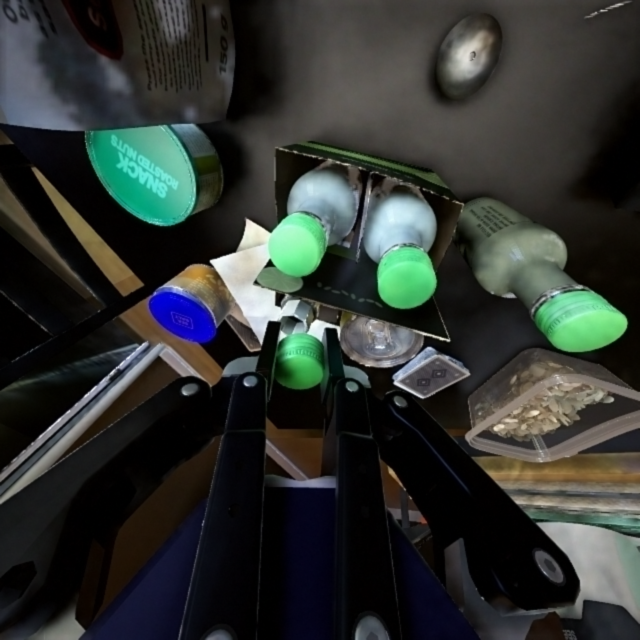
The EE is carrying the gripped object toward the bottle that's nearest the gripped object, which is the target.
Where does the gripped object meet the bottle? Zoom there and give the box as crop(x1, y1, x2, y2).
crop(260, 290, 380, 410)
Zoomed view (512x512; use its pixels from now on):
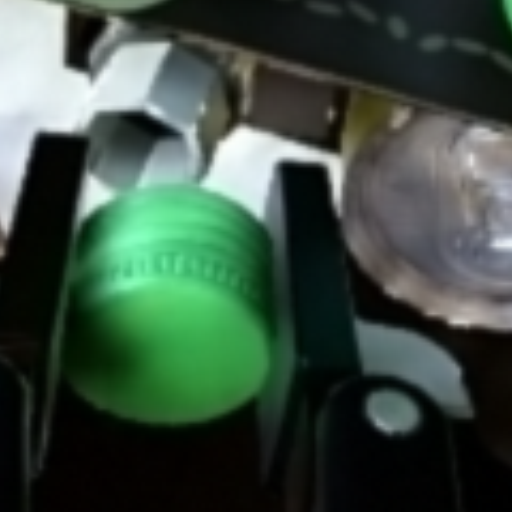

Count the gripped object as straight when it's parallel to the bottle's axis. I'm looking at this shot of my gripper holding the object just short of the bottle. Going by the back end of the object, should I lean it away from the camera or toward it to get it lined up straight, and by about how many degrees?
Away from the camera, 7°

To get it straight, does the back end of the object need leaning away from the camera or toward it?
Away from the camera

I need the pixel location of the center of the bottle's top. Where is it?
(137, 155)

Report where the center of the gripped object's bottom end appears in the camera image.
(173, 253)

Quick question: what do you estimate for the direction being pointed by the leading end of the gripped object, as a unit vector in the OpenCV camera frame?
[-0.03, -0.60, 0.80]

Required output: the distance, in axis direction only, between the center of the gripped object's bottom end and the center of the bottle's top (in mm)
17 mm

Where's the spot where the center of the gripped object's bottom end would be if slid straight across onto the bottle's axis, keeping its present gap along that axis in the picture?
(99, 239)

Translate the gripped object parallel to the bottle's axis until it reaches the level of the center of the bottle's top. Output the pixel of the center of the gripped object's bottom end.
(204, 167)

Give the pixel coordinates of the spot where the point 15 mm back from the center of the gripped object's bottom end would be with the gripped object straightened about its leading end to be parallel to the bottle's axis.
(139, 348)
